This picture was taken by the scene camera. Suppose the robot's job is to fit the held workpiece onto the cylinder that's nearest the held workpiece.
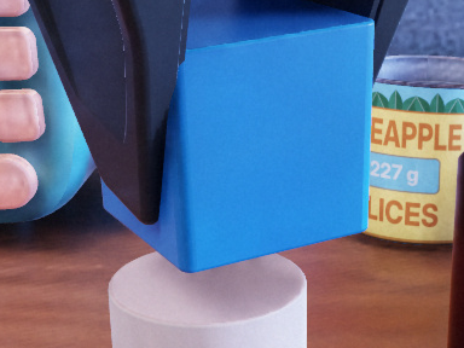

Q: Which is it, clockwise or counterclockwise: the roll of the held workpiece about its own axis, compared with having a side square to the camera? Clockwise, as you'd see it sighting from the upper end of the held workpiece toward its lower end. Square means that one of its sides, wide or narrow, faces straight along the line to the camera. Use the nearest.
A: Counterclockwise
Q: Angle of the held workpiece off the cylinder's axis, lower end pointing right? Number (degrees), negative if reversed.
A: 0
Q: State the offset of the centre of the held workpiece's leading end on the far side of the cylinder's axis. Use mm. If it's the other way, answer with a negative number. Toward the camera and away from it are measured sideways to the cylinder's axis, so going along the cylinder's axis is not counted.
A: +3.3
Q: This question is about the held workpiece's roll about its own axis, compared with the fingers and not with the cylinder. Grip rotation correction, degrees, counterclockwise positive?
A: +9°
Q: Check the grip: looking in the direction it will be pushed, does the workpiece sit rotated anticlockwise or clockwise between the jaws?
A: It sits rotated clockwise between the jaws.
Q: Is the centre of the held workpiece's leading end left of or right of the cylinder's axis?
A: Right
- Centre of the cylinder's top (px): [206, 280]
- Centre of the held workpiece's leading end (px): [231, 218]
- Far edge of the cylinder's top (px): [206, 242]
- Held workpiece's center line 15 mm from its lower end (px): [228, 117]
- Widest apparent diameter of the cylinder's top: 198 px
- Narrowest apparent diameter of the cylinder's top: 81 px
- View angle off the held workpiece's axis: 68°
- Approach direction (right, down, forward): [0.05, 0.92, 0.40]
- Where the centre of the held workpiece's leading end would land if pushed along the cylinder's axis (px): [232, 270]
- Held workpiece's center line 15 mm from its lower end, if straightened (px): [228, 117]
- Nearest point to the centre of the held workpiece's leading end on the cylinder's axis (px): [204, 227]
